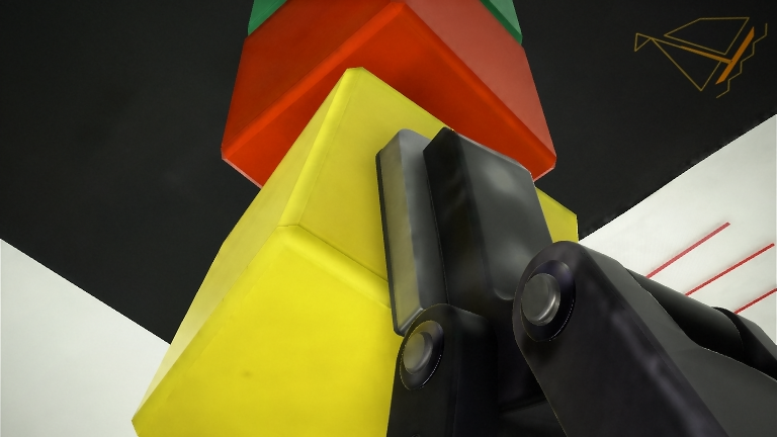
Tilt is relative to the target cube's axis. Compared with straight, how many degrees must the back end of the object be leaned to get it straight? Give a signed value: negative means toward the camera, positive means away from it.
+5°

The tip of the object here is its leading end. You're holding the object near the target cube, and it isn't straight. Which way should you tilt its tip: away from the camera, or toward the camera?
toward

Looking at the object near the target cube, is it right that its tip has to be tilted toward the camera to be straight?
Yes

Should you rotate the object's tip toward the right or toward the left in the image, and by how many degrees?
Toward the left, 9°

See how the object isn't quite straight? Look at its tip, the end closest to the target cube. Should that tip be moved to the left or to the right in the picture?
Left

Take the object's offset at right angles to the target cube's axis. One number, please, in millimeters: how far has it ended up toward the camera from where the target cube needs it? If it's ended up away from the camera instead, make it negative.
-2.3 mm

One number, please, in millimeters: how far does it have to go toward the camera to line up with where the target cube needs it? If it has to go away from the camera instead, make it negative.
+2.3 mm

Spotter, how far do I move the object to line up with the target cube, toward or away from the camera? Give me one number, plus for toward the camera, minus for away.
+2.3 mm

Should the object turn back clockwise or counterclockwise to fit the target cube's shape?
clockwise

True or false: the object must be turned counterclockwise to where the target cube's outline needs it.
False

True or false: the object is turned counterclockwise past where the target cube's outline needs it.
True
